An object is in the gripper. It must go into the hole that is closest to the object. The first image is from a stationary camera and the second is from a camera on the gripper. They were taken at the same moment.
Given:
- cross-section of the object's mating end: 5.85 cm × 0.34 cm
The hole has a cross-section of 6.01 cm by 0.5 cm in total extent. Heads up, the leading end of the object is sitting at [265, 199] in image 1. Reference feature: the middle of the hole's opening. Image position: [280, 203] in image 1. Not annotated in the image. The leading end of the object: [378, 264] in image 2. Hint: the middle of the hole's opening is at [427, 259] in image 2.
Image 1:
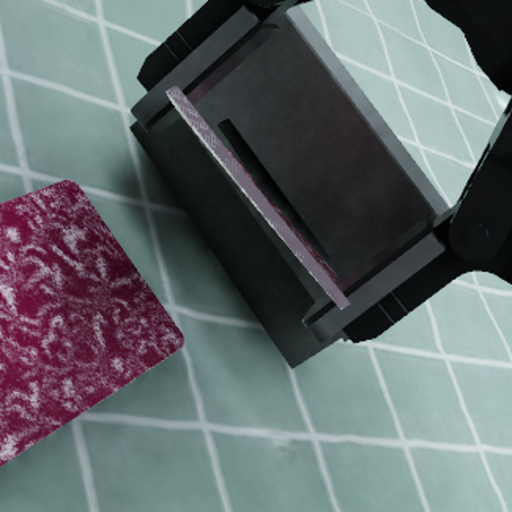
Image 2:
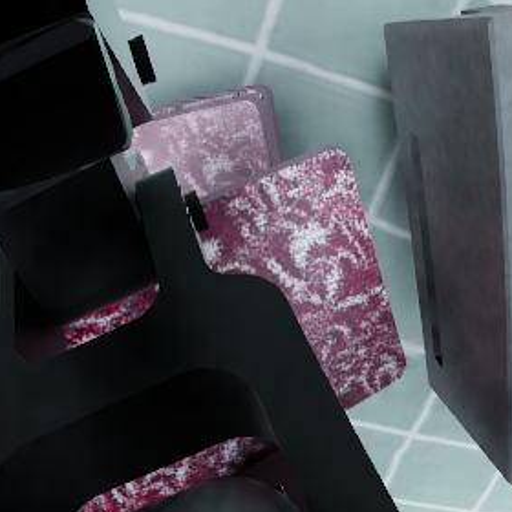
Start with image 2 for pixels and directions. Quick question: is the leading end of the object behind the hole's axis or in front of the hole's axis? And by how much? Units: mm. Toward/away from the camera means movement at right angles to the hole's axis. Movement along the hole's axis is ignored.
In front, 1.5 mm
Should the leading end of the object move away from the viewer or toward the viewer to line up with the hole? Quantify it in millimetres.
Away, 1.5 mm
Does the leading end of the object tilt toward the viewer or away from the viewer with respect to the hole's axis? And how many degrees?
Away, 11.5°
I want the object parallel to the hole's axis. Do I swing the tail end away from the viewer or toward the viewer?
Away
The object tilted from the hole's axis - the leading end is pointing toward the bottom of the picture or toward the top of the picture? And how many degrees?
Up, 10.7°
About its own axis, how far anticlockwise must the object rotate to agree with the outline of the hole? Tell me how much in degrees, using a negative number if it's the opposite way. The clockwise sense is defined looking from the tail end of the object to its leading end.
-4.5
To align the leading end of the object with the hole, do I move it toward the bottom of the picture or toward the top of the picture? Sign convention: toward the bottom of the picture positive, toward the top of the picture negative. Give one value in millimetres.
1.9
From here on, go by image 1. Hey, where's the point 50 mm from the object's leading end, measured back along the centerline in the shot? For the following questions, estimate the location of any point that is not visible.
[261, 197]
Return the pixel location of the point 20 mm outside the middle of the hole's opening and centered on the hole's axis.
[261, 209]
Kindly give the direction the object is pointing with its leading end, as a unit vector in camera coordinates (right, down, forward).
[0.07, -0.02, 1.00]
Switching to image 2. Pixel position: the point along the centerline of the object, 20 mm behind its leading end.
[302, 306]
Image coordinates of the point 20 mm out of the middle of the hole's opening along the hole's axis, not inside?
[346, 283]
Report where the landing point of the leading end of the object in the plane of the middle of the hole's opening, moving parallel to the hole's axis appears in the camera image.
[427, 250]
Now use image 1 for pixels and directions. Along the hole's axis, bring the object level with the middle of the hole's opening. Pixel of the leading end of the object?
[276, 195]
